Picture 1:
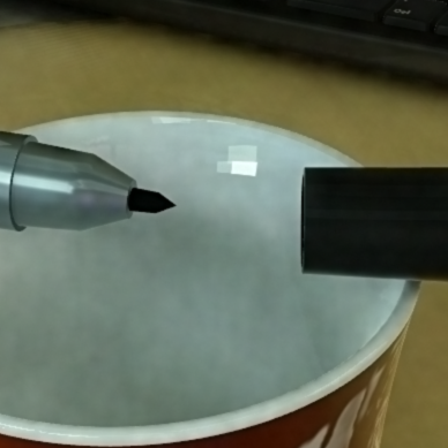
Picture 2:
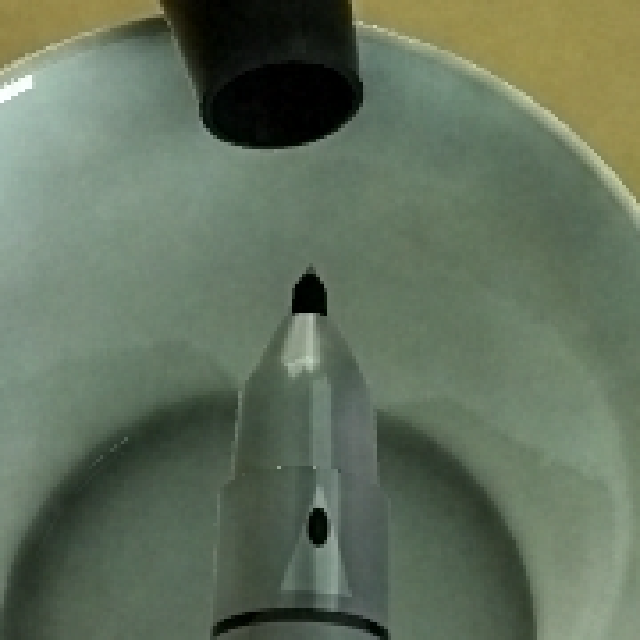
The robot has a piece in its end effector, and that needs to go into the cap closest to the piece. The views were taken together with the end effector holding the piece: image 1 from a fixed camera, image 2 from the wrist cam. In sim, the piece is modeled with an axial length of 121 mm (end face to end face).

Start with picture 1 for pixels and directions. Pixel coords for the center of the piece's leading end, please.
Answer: [176, 205]

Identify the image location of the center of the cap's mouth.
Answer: [303, 221]

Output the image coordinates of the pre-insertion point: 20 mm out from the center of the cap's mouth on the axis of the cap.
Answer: [168, 221]

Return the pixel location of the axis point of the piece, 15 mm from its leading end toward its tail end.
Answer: [81, 191]

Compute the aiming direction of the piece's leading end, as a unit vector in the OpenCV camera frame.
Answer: [0.95, 0.17, -0.27]

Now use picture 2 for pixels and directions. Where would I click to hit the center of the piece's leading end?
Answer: [310, 263]

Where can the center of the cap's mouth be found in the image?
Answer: [282, 104]

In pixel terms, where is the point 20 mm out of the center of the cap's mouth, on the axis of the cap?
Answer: [313, 289]

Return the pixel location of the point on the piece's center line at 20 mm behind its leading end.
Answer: [305, 460]

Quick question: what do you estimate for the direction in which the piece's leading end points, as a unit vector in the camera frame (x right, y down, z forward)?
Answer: [-0.01, -0.94, 0.33]

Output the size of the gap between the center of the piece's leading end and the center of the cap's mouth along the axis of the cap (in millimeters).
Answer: 18.7

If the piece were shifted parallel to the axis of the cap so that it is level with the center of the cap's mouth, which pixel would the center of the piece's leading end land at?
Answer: [281, 88]

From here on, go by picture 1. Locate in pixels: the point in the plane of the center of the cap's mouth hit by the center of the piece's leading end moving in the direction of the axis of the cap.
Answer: [303, 205]

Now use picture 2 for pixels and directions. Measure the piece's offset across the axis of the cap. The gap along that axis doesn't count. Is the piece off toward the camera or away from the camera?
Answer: toward the camera

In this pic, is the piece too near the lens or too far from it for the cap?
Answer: Too near

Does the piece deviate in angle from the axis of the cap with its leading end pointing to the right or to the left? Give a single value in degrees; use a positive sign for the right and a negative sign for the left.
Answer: 10

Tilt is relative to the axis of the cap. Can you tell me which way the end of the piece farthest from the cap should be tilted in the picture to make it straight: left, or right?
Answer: Right

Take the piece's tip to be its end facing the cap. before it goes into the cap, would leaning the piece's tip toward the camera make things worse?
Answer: no

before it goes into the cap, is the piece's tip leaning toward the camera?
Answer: no

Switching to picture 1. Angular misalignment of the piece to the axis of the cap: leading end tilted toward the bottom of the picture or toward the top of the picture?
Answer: down

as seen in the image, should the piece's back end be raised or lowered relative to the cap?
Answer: it should be lowered.

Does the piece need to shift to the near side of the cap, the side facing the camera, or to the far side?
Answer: far

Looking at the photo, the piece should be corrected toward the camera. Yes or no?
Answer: No
